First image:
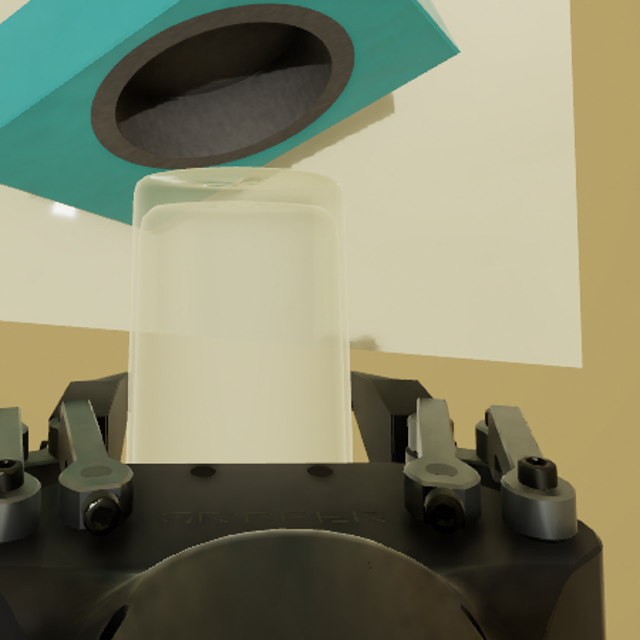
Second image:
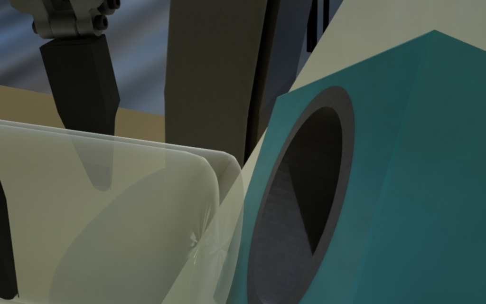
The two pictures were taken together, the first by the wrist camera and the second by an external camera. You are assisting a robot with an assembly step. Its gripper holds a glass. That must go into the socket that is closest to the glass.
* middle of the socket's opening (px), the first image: (225, 97)
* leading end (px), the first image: (238, 179)
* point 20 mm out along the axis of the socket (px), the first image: (245, 156)
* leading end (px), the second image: (223, 248)
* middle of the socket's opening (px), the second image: (293, 203)
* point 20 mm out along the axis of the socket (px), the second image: (232, 183)
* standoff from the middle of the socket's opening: 13 mm
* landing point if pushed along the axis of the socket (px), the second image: (261, 260)
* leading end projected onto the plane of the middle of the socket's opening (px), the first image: (226, 142)
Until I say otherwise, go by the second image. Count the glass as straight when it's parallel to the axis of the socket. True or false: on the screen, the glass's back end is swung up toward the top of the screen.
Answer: False
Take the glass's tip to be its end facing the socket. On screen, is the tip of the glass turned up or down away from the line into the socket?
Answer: up
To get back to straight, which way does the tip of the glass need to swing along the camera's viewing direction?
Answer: Away from the camera
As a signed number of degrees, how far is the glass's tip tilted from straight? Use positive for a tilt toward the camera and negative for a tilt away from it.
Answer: +25°
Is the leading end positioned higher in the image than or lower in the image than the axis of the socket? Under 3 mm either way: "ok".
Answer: lower
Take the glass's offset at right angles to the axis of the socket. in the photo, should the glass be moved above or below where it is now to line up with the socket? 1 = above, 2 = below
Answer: 1
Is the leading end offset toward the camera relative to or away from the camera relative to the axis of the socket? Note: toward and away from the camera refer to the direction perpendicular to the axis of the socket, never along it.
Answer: away
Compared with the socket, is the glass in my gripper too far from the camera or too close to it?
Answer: It's too far from the camera.
